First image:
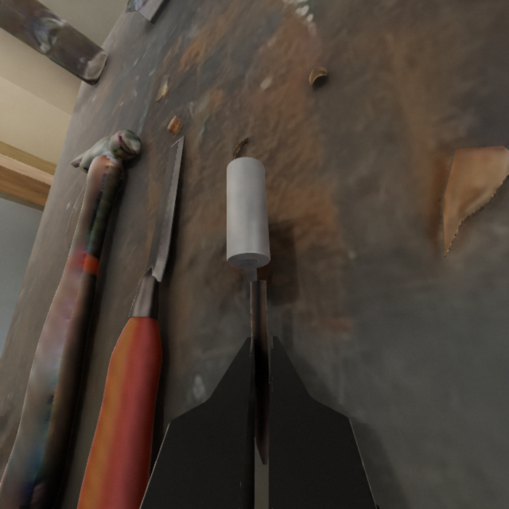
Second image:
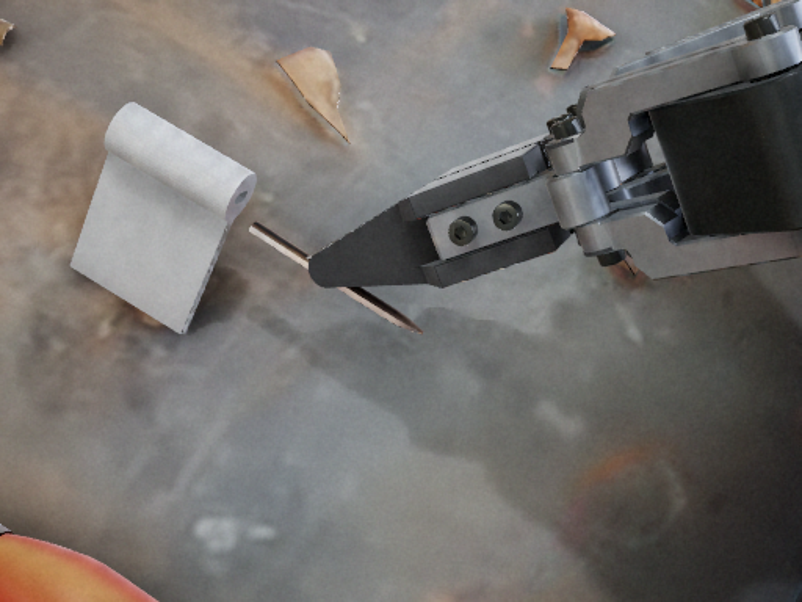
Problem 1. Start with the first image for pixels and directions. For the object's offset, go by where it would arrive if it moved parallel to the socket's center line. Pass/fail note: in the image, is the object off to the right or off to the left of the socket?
Off to the right
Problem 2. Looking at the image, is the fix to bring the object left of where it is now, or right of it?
The fix is to bring it left.
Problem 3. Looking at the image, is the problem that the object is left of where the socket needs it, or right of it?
It's right of it.
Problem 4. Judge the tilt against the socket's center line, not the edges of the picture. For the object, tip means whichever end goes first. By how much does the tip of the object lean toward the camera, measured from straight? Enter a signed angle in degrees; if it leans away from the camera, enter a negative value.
2°
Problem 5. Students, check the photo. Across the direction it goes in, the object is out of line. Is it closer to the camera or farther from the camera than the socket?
Farther
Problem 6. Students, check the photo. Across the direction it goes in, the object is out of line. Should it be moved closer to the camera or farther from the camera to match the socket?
Closer
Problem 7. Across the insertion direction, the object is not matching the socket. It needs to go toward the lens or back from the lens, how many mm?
Toward the lens, 6 mm.
